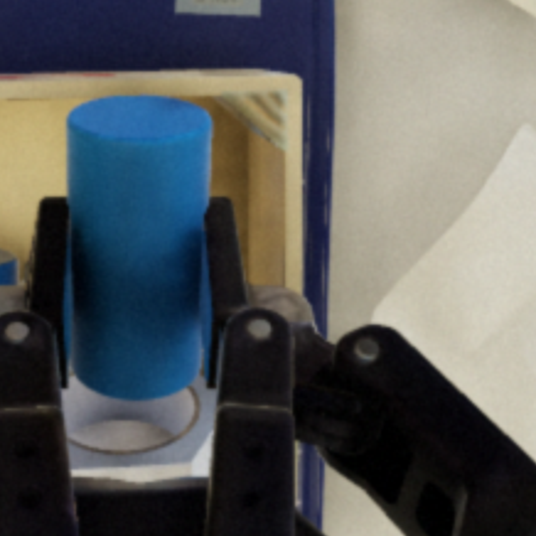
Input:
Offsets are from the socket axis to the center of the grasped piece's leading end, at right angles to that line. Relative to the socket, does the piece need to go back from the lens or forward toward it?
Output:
Back from the lens, 3.3 mm.

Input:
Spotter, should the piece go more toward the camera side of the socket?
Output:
No

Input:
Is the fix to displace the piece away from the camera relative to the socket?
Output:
Yes

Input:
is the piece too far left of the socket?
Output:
no

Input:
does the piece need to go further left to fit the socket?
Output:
yes
